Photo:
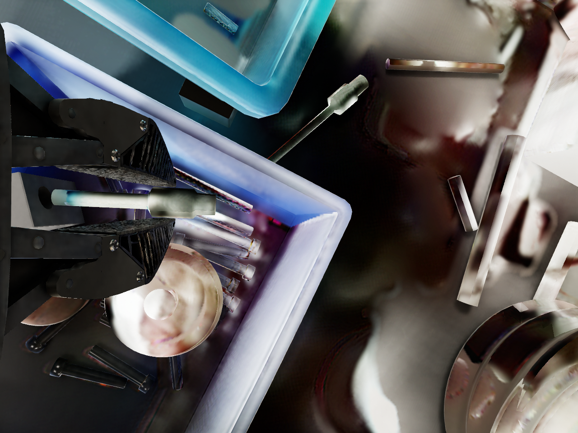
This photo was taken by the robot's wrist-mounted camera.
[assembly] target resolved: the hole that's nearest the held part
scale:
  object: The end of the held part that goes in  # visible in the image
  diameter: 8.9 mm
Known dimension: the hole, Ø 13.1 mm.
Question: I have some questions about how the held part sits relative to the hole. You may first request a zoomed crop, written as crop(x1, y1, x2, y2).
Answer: crop(10, 120, 120, 230)
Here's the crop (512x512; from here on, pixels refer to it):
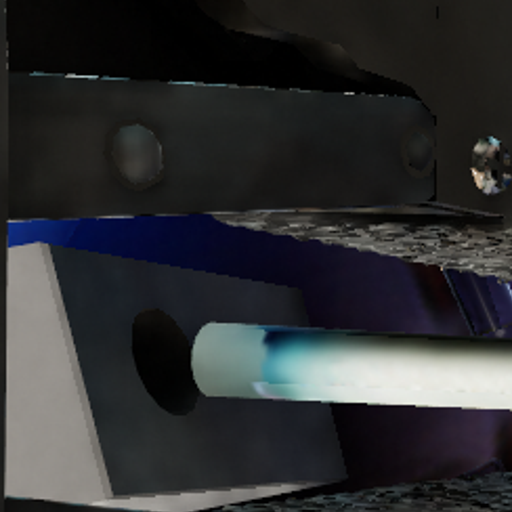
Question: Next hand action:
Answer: Swing the held part's rear end 15° toward the top of the picture and 2° to the far side, pivoting on its leading end. Shift the held part 2 mm to the near side. Then slide it straight in.
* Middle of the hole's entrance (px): (166, 361)
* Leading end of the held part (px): (212, 359)
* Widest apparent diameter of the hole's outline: 113 px
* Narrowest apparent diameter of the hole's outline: 58 px
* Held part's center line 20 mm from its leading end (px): (390, 368)
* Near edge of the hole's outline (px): (135, 367)
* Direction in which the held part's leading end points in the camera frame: [-0.99, -0.04, -0.16]
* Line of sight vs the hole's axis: 64°
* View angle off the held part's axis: 63°
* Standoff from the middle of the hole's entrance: 4 mm
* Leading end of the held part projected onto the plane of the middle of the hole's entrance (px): (177, 366)
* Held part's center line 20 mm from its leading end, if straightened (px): (386, 325)
